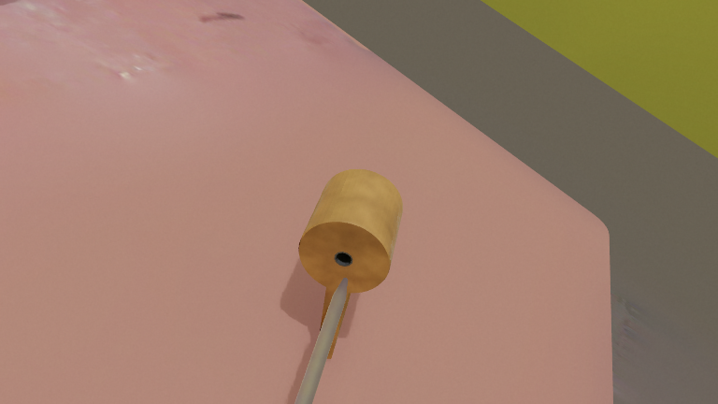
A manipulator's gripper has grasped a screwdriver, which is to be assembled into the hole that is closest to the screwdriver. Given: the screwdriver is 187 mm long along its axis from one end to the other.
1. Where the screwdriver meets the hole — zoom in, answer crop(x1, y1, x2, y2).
crop(280, 220, 430, 370)
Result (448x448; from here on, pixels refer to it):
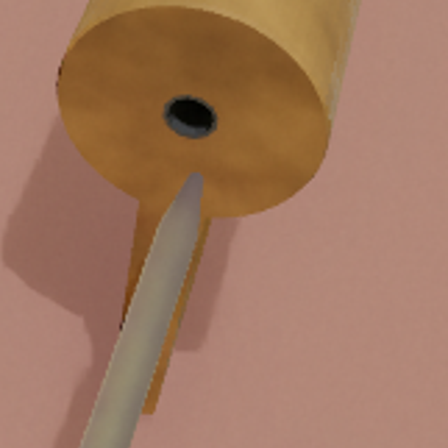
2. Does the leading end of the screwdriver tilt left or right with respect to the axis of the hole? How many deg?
right, 1°
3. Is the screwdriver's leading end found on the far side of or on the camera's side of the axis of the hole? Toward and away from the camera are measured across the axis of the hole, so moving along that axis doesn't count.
far side
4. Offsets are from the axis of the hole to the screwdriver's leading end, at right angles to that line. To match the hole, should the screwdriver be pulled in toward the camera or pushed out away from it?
Pulled in
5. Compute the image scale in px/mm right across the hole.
9.6
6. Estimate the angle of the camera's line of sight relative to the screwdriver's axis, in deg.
46°
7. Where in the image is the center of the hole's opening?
[190, 117]
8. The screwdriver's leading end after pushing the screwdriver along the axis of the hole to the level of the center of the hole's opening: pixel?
[203, 155]
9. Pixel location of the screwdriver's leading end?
[196, 177]
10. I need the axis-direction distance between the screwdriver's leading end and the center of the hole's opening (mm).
3.5 mm
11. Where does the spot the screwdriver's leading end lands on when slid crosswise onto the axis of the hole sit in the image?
[182, 139]
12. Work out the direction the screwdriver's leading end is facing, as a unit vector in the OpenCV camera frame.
[0.21, -0.58, 0.79]
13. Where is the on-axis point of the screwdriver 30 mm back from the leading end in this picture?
[116, 412]
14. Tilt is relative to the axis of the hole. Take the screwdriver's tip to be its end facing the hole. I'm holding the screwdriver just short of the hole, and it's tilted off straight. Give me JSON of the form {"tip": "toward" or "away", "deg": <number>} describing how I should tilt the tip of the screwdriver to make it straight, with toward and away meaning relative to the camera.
{"tip": "away", "deg": 2}
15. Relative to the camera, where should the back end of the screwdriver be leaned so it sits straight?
Toward the camera
